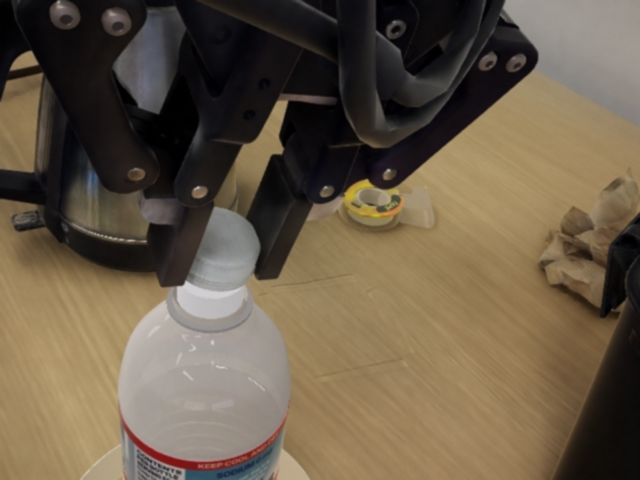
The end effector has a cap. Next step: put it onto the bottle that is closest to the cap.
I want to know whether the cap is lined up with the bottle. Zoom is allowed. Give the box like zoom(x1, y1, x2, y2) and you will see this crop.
zoom(120, 190, 270, 340)
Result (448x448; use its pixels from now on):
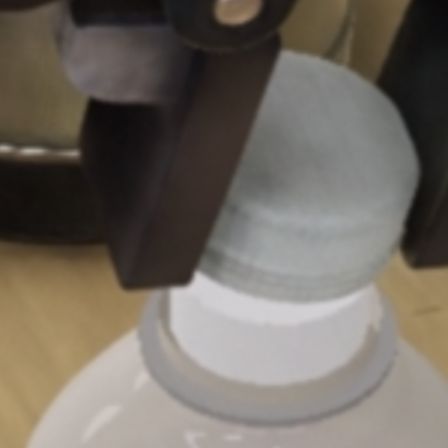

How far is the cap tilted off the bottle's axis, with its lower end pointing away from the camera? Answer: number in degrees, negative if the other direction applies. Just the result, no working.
5

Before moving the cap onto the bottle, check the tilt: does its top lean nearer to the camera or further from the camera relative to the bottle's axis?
Nearer

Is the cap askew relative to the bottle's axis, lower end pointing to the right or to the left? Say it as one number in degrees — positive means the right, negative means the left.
-11

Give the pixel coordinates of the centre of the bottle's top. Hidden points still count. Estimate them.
(273, 256)

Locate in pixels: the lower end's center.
(275, 207)

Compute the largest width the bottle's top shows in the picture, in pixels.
203 px

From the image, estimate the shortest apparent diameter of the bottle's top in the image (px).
131 px

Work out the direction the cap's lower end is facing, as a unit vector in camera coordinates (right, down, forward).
[-0.33, 0.70, 0.63]

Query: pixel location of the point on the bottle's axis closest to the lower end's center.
(275, 207)

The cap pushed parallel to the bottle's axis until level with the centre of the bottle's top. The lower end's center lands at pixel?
(272, 255)

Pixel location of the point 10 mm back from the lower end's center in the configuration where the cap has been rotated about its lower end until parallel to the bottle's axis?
(278, 134)
